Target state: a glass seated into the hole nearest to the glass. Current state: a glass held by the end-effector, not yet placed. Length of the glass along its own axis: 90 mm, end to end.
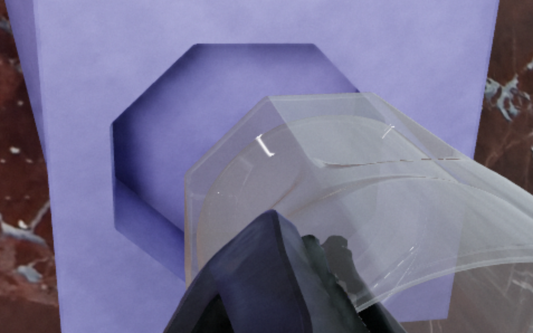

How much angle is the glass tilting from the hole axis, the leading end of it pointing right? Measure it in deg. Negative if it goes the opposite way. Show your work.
Leading end at [310, 210]
30 mm back along its center line: [347, 276]
If it were straight, that would be at [338, 279]
The difference has a component of 8.8 px right
At about 4.72 px/mm, that's 8.8 / 4.72 = 1.9 mm
Its rear end leans asin(1.9 / 30) = 4° that way, so its leading end points left
=> -4
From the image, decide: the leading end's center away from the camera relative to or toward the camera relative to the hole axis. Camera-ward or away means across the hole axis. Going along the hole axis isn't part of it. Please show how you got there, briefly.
Leading end at [310, 210], hole at [250, 173]
Gap along the axis ≈ 18.5 mm
Pushed straight in, it lands at [295, 176]
Its miss has a component of 18.2 px away from the camera
Scale that way ≈ 3.37 px/mm
Offset = 18.2 / 3.37 = 5.4 mm
=> away
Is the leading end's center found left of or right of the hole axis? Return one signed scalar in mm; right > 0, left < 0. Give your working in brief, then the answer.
Leading end at [310, 210], hole at [250, 173]
Gap along the axis ≈ 18.5 mm
Pushed straight in, it lands at [295, 176]
Its miss has a component of 41.6 px right
Scale that way ≈ 3.83 px/mm
Offset = 41.6 / 3.83 = 10.9 mm
=> 10.9
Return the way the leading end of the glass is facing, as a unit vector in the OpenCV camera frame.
[-0.26, -0.42, 0.87]
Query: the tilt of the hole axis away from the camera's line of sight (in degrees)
28 degrees
